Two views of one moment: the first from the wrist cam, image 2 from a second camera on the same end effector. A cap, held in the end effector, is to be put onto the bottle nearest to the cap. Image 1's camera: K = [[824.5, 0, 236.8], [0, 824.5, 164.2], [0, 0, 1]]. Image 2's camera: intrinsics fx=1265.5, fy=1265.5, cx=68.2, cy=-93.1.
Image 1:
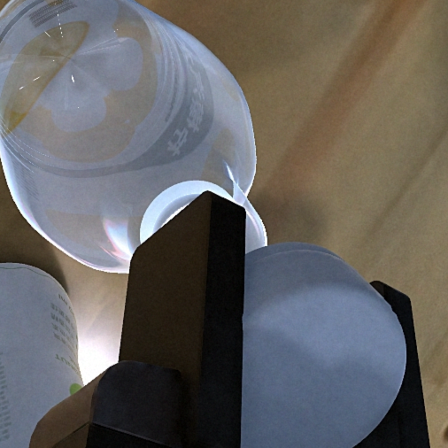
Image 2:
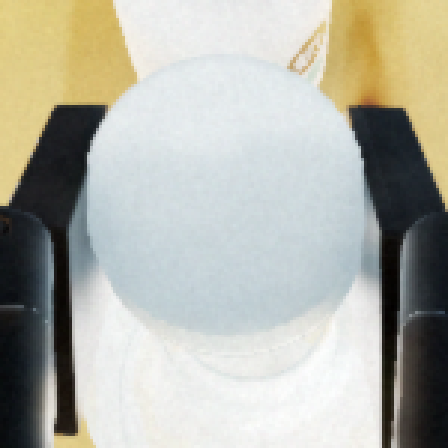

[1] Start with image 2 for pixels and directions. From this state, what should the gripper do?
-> Shift the cap 0.9 mm right and 2.3 mm down in the image. Then slide it straight on.
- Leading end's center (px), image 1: (277, 330)
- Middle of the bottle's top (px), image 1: (208, 253)
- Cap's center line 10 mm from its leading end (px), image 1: (303, 363)
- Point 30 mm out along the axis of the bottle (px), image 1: (262, 328)
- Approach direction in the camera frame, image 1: [-0.32, -0.31, 0.89]
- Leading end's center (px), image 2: (229, 219)
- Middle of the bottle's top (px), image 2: (246, 293)
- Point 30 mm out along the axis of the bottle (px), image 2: (239, 248)
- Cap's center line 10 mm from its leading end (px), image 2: (224, 196)
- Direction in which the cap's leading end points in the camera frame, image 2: [0.16, 0.45, 0.88]
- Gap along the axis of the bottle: 35.2 mm
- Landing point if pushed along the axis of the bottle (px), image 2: (239, 276)
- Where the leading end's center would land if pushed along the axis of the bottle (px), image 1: (210, 241)
